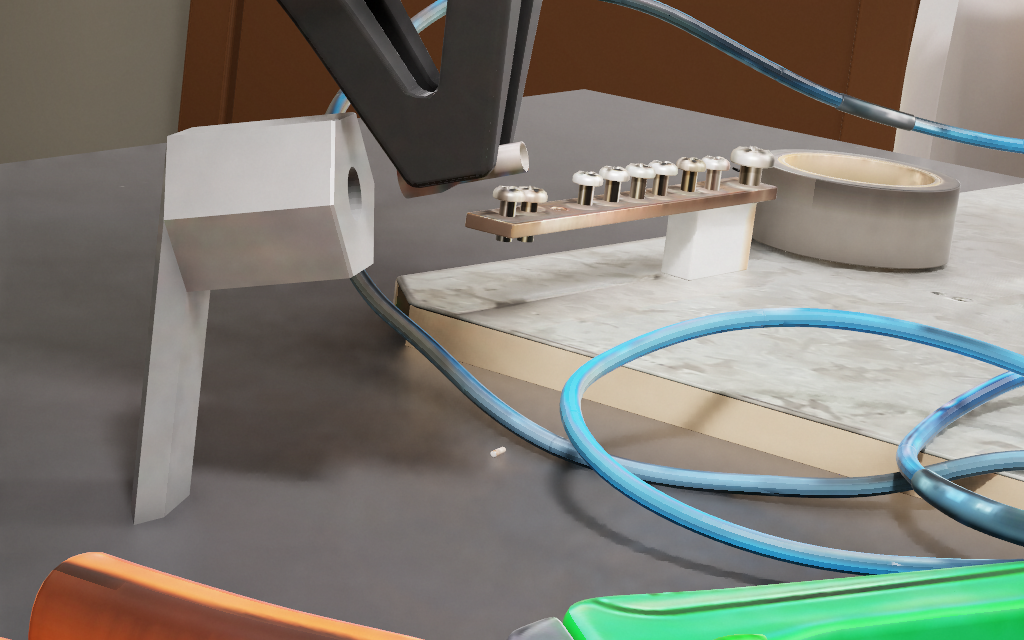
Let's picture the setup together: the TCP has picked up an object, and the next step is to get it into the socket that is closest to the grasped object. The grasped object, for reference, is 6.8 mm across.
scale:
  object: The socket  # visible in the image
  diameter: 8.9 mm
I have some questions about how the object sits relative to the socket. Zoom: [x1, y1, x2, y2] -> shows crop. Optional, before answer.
[280, 0, 570, 290]
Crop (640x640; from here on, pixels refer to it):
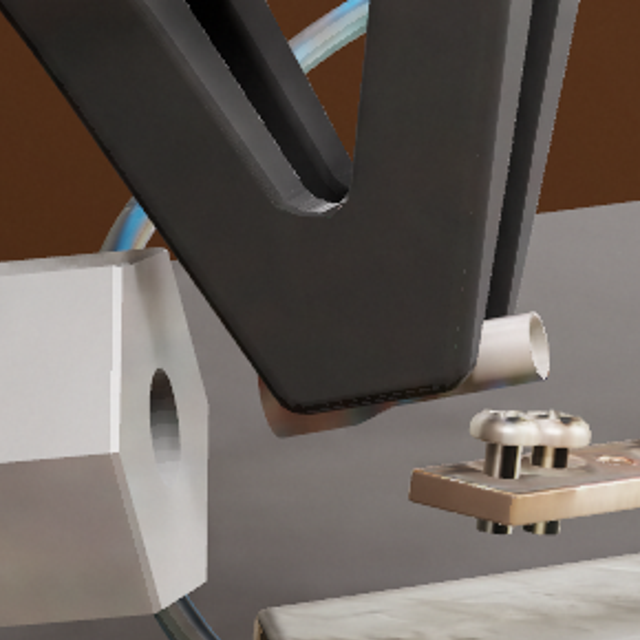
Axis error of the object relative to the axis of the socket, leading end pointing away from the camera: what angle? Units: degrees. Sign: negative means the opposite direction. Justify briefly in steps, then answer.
If it were straight, the object would be seen about 77° from end-on
It's seen about 72° from end-on
Its tail end leans 77 - 72 = 5° towards the camera, so its leading end points away from the camera
Answer: 5
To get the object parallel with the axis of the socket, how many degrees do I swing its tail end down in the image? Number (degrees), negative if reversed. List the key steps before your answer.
Leading end at (273, 392)
20 mm back along its center line: (530, 347)
If it were straight, that would be at (538, 368)
The difference has a component of 21.4 px up in the image
At about 13.65 px/mm, that's 21.4 / 13.65 = 1.6 mm
Its tail end leans asin(1.6 / 20) = 5° that way, so its leading end points down in the image
Answer: 5
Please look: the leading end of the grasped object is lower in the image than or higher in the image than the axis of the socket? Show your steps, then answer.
Leading end at (273, 392), socket at (164, 427)
Gap along the axis ≈ 8.6 mm
Pushed straight in, it lands at (161, 402)
Its miss has a component of 25.1 px up in the image
Scale that way ≈ 13.47 px/mm
Offset = 25.1 / 13.47 = 1.9 mm
Answer: higher
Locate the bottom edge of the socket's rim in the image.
(170, 488)
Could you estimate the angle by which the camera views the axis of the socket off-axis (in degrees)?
76°
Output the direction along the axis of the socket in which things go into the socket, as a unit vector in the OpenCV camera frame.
[-0.98, 0.08, 0.19]
